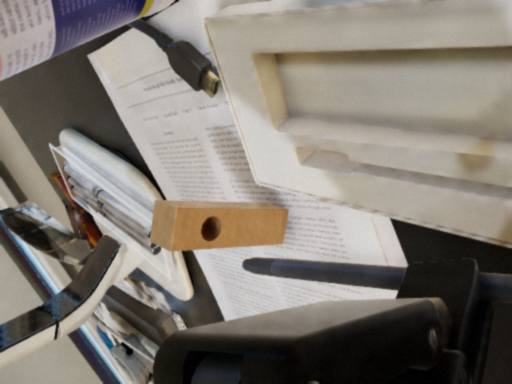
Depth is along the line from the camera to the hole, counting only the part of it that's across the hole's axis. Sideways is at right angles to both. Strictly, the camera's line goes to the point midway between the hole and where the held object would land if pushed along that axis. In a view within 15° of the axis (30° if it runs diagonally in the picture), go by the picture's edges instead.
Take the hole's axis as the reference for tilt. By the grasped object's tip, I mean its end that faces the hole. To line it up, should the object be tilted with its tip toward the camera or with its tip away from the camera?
Tilt it 7° with its tip toward the camera.
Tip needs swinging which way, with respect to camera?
Toward the camera.
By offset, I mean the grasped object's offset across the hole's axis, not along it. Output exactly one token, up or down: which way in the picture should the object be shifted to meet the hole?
up
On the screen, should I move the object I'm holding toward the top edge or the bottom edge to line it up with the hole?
top
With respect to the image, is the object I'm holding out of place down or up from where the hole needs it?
down
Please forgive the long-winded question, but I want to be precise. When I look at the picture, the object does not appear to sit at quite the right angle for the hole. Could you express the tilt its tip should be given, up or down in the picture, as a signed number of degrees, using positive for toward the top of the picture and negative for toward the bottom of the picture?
+12°
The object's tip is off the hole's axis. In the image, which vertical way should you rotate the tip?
Up
